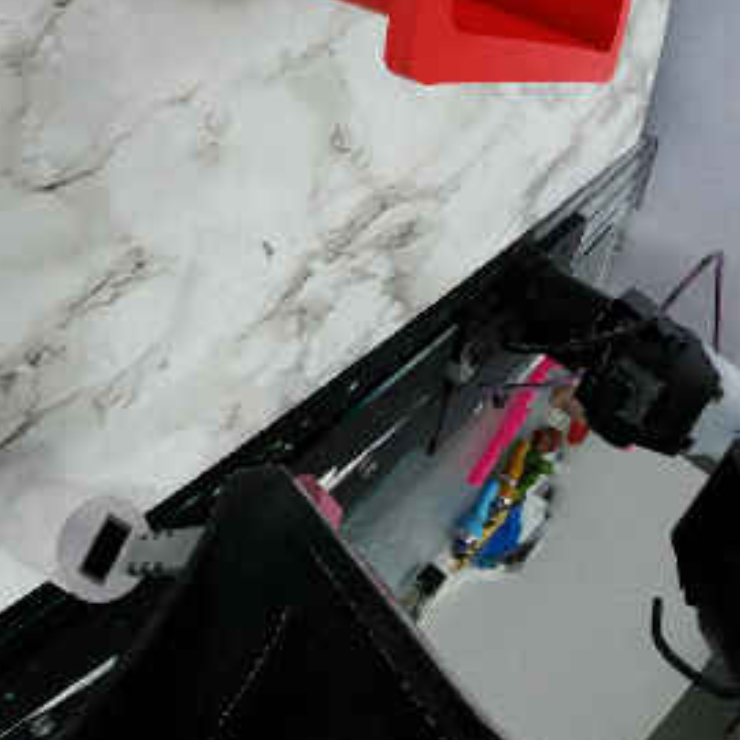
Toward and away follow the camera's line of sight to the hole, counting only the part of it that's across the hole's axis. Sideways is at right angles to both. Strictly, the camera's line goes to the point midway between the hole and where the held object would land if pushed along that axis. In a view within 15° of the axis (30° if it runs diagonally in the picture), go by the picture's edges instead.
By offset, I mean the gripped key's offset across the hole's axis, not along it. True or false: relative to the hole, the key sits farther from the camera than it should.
False
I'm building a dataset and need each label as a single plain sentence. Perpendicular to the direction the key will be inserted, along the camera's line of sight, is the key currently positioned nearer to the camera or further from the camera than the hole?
It is positioned nearer to the camera.
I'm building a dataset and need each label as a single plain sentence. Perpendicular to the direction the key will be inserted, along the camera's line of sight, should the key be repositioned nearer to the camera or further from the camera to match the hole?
It should be repositioned further from the camera.
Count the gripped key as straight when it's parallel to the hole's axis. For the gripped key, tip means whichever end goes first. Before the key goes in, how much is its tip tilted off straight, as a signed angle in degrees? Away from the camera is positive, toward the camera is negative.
-6°
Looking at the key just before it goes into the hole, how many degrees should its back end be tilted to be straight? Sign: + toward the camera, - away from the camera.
+6°
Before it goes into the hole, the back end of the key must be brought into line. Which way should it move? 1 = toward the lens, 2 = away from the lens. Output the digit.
1
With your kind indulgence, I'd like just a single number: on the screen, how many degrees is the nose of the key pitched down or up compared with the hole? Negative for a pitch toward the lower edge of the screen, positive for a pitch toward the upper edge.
-17°
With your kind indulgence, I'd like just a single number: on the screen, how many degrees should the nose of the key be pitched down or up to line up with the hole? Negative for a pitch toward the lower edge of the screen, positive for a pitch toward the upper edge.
+17°
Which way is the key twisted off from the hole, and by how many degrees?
Clockwise, 8°
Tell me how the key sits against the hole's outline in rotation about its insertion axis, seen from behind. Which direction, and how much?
Clockwise, 8 degrees
